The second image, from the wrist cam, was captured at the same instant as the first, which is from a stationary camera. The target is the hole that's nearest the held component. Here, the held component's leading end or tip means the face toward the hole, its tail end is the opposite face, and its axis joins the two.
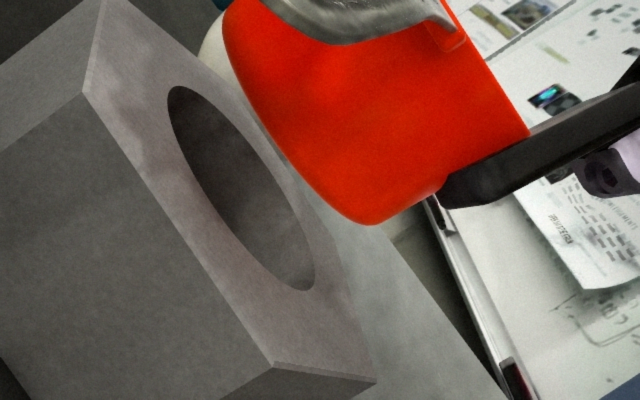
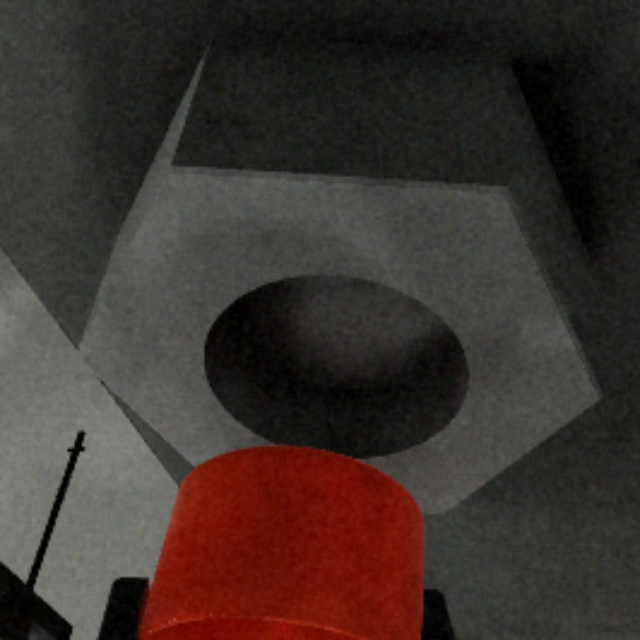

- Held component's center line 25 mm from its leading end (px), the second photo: (285, 620)
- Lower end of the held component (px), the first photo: (299, 121)
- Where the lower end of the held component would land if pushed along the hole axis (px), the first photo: (214, 179)
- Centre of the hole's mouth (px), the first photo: (246, 186)
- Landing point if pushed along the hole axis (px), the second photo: (312, 428)

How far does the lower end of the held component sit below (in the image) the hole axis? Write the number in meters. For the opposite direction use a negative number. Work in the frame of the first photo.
-0.0051

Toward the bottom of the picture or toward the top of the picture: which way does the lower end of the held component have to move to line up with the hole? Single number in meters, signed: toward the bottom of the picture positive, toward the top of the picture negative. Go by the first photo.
0.0051
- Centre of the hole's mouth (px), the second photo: (335, 378)

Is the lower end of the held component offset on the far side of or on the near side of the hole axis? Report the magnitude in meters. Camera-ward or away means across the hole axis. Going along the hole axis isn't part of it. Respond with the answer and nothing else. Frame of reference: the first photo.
Near side, 0.0168 m

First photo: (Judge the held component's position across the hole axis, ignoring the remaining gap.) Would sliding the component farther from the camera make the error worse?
No
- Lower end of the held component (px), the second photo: (301, 507)
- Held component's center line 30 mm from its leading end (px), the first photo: (428, 31)
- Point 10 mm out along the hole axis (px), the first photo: (282, 162)
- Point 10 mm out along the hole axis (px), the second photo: (330, 416)

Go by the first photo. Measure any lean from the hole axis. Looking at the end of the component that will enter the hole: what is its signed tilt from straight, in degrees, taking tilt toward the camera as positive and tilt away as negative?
-4.5°

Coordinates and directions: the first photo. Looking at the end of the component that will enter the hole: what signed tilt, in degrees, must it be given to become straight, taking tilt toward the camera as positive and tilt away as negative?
4.5°
